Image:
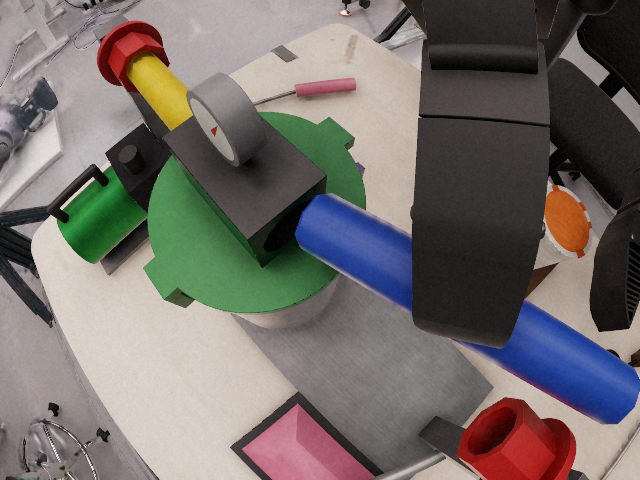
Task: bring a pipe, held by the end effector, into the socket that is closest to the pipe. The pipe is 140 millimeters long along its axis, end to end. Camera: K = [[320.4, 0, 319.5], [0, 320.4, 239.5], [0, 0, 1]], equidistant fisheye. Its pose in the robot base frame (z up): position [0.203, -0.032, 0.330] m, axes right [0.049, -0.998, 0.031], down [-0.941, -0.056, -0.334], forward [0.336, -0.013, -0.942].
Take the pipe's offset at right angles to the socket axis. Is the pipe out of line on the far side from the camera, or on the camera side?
On the camera side, 9 mm.

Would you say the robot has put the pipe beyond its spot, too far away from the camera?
No

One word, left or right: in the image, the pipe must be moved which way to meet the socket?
left

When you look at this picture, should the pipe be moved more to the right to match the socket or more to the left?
left

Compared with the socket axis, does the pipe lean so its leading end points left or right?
Left

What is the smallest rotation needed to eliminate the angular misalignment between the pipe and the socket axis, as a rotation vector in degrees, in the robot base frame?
[8, -8, -12]

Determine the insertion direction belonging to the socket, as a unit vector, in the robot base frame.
[0.70, 0.72, -0.01]

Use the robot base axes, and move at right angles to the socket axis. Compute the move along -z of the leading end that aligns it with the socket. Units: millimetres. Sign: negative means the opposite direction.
11

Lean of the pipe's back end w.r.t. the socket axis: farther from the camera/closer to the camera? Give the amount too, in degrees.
8.5° closer

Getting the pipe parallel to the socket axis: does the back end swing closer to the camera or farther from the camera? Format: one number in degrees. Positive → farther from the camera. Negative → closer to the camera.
8.5

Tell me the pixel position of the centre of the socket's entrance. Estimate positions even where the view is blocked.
(291,226)

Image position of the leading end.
(312,218)

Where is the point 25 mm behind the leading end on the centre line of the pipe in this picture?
(370,250)

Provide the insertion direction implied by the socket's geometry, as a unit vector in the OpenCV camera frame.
[-0.68, -0.69, 0.23]

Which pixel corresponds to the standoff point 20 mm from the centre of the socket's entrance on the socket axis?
(324,261)

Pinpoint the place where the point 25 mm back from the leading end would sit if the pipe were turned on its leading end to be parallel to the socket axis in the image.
(360,266)

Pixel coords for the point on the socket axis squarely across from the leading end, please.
(302,238)

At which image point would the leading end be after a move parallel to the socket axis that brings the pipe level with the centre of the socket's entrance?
(300,206)

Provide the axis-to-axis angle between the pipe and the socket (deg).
16.4
